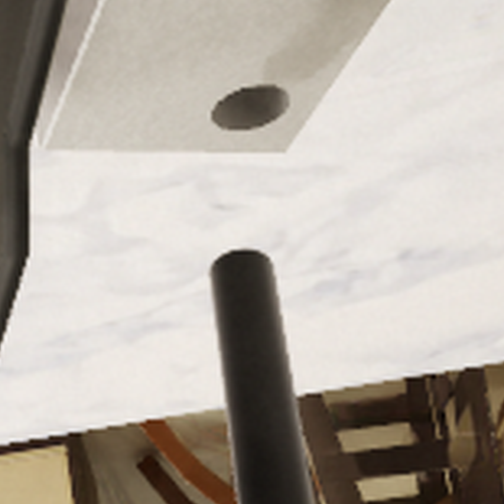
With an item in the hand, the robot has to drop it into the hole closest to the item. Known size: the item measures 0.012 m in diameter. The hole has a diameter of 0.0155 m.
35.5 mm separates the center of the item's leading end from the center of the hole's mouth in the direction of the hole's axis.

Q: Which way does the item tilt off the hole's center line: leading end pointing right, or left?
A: Right
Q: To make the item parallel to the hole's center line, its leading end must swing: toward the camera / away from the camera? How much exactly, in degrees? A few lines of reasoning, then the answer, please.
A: If it were straight, the item would be seen about 64° from end-on
It's seen about 51° from end-on
Its tail end leans 64 - 51 = 13° toward the camera, so its leading end points away from the camera
Final answer: Toward, 13°
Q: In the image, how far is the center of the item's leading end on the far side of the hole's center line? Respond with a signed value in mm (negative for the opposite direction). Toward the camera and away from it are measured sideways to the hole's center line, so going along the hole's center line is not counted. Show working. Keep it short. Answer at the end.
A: Leading end at (240, 268), hole at (250, 108)
Gap along the axis ≈ 35.5 mm
Pushed straight in, it lands at (206, 109)
Its miss has a component of 9.9 px toward the camera
Scale that way ≈ 2.73 px/mm
Offset = 9.9 / 2.73 = 3.6 mm
Final answer: -3.6
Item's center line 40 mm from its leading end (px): (267, 450)
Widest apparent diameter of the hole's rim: 82 px
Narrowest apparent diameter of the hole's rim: 42 px
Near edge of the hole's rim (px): (246, 87)
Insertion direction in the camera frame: [-0.10, -0.90, 0.42]
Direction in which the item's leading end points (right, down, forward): [0.01, -0.80, 0.60]
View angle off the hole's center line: 58°
